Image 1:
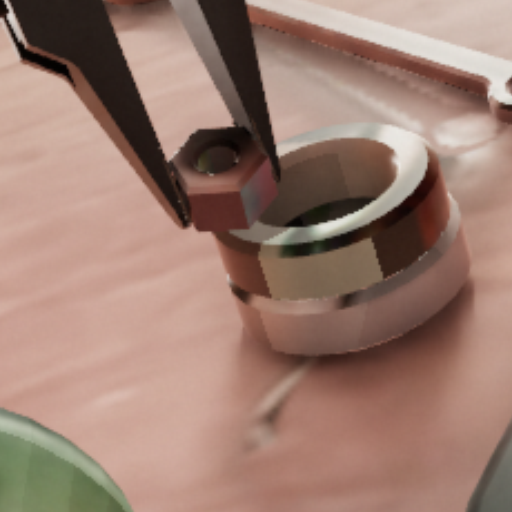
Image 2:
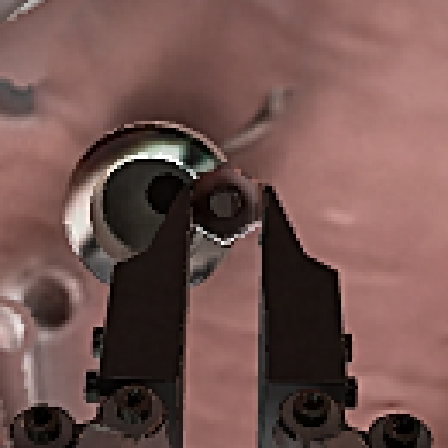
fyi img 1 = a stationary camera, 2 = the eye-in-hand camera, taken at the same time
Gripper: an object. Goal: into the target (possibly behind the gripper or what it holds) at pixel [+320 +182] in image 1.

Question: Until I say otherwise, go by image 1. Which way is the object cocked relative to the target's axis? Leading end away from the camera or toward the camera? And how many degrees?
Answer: 16° away

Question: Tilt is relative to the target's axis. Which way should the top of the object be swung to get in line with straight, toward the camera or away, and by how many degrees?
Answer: Away from the camera, 16°

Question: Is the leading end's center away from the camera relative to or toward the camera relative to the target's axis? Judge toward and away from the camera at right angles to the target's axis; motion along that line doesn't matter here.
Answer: toward
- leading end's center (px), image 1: [228, 201]
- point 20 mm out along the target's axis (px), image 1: [288, 73]
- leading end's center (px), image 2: [224, 207]
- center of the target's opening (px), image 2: [150, 213]
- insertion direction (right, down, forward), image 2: [0.03, -0.05, 1.00]
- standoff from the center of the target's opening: 5.4 mm
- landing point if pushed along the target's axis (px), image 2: [225, 202]
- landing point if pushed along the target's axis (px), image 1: [237, 230]

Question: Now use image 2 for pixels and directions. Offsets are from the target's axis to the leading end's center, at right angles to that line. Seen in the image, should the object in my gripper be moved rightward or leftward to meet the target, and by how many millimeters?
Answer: Leftward, 16.0 mm

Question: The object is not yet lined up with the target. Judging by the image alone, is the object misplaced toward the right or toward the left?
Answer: Toward the right

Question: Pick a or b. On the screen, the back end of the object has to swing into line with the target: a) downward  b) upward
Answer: a

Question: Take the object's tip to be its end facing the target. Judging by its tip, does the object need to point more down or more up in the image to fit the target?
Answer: up
